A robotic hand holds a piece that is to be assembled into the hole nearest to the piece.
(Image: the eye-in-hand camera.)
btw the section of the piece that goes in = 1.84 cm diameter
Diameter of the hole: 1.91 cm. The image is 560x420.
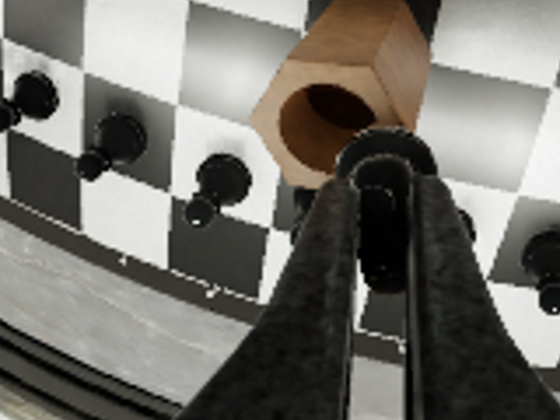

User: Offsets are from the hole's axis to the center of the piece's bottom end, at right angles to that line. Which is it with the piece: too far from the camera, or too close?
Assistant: Too far from the camera, 1.6 mm.
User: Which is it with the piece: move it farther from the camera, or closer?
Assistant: Move it closer to the camera, 1.6 mm.
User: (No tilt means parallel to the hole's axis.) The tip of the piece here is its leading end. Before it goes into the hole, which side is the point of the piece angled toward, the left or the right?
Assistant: It's angled toward the left.
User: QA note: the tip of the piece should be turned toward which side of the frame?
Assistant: Right
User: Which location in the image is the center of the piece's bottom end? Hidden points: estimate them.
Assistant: [386, 165]
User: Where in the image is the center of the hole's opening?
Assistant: [327, 130]
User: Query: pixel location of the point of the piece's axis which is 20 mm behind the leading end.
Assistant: [384, 230]
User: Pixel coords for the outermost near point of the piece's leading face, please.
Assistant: [403, 125]
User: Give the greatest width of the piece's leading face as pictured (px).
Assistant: 98
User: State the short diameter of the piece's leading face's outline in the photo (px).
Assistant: 81
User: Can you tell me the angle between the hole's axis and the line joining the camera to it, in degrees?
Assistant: 31
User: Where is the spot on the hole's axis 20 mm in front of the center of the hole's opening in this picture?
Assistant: [298, 186]
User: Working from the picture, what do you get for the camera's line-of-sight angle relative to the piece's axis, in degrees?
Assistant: 31
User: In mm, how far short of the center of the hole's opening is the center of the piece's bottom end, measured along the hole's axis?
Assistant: 1.5 mm
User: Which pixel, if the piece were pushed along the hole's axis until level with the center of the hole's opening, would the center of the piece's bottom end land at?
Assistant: [388, 161]
